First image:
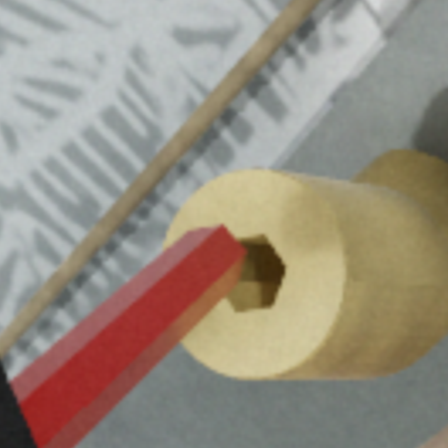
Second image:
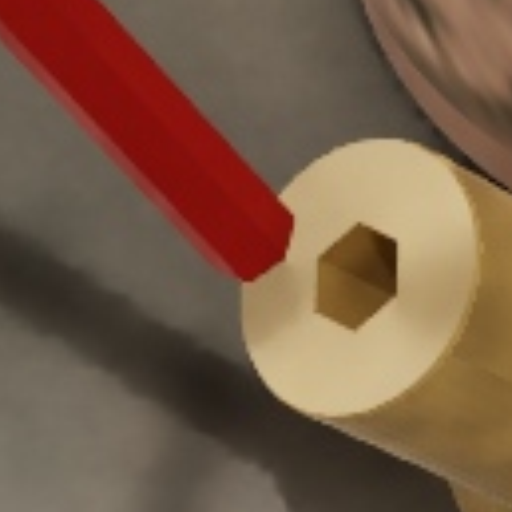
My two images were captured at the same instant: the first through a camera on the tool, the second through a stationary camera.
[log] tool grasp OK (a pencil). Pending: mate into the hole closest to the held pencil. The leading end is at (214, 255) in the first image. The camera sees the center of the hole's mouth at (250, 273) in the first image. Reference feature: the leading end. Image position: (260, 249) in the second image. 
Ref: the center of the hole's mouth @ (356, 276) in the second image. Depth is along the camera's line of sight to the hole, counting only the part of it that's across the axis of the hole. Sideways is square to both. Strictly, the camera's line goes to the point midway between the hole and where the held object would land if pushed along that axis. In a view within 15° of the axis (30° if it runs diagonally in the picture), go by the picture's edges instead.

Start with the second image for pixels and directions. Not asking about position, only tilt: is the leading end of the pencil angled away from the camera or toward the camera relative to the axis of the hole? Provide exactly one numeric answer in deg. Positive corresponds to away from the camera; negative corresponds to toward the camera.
-11
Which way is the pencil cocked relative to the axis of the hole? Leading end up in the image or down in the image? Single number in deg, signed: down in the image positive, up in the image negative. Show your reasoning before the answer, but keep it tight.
Leading end at (260, 249)
20 mm back along its center line: (106, 82)
If it were straight, that would be at (94, 167)
The difference has a component of 81.7 px up in the image
At about 13.88 px/mm, that's 81.7 / 13.88 = 5.9 mm
Its back end leans asin(5.9 / 20) = 17° that way, so its leading end points down in the image
=> 17
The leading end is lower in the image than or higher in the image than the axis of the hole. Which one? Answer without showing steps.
lower
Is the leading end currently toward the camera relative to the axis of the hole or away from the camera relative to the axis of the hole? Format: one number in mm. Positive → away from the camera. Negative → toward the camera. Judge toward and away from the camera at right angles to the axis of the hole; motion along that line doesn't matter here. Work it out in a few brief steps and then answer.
The second image: leading end at (260, 249), hole at (356, 276)
The first image: leading end at (214, 255), hole at (250, 273)
Let g be the gap along the axis, d the offset away from the second image's camera, and s the offset downward in the second image
s ≈ 1.4 mm
In the second image it looks 7.4 mm out along the axis: 0.64 g + 0.77 d = 7.4
In the first image it looks 3.8 mm out along the axis: 0.46 g - 0.87 d + 0.17 s = 3.8
Solving: g = 10.1 mm, d = 1.2 mm
=> 1.2
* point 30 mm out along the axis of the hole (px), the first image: (104, 263)
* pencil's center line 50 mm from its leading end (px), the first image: (63, 394)
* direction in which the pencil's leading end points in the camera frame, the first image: [0.19, -0.25, 0.95]
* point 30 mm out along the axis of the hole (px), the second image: (114, 155)
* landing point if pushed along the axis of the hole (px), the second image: (337, 287)
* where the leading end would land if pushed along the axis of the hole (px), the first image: (259, 259)
